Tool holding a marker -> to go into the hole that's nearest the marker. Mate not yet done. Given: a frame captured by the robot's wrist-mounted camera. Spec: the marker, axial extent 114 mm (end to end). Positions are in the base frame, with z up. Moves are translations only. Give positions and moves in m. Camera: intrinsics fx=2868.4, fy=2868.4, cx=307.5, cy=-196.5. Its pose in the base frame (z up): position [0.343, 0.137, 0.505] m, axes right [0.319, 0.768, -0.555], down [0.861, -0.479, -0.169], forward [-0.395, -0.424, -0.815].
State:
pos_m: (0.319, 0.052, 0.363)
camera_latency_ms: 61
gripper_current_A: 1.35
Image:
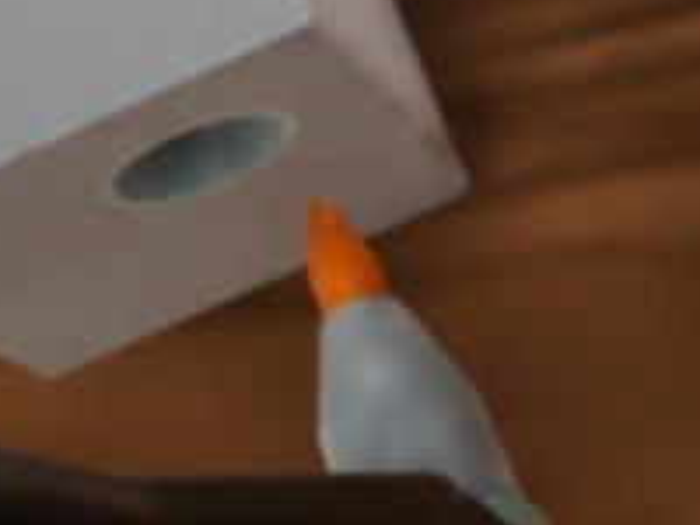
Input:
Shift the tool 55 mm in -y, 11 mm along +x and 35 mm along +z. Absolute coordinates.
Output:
(0.330, -0.003, 0.398)
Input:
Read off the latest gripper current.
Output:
1.35 A
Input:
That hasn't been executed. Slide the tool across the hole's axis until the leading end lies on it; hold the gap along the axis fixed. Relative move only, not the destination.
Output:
(0.000, -0.005, 0.004)
